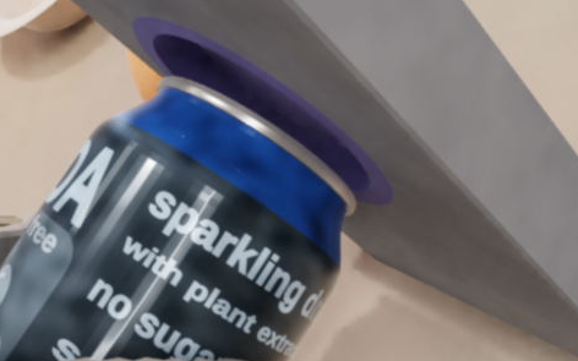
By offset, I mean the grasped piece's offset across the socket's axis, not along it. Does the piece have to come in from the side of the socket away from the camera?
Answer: Yes

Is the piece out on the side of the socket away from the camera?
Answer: Yes

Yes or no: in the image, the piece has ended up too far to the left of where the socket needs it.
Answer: No

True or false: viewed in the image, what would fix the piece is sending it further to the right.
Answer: False
